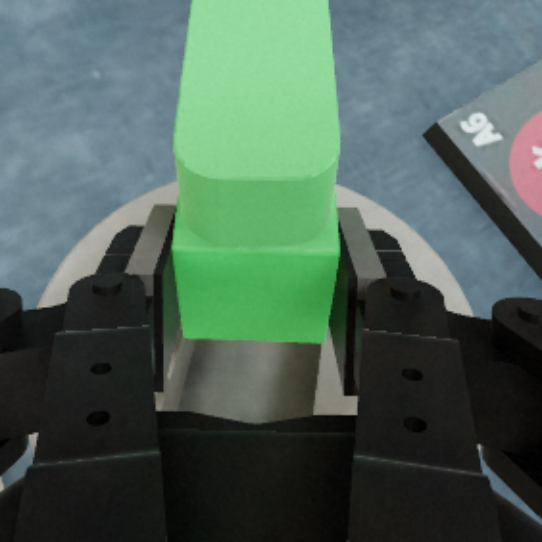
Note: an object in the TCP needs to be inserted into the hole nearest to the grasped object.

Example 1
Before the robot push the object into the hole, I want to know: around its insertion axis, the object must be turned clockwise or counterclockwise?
Clockwise
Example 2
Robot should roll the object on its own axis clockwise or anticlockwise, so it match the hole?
clockwise
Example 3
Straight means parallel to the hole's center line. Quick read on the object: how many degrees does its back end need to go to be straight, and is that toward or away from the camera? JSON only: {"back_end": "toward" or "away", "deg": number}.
{"back_end": "away", "deg": 5}
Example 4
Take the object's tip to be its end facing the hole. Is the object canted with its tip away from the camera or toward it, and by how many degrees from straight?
Tip away from the camera, 5°
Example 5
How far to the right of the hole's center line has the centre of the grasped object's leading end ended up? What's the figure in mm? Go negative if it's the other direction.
0
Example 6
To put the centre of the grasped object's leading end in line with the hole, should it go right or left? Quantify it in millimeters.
0 mm
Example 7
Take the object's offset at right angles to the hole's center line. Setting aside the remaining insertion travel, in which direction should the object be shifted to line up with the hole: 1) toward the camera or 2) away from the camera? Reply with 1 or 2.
1
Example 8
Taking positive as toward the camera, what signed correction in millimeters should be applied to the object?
+13 mm
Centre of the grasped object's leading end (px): (257, 221)
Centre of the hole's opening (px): (253, 332)
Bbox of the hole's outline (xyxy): [149, 222, 334, 483]
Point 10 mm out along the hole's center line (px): (254, 310)
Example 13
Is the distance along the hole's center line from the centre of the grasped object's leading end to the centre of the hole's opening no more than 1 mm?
No
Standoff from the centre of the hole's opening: 29 mm
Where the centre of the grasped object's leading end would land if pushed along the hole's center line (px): (255, 289)
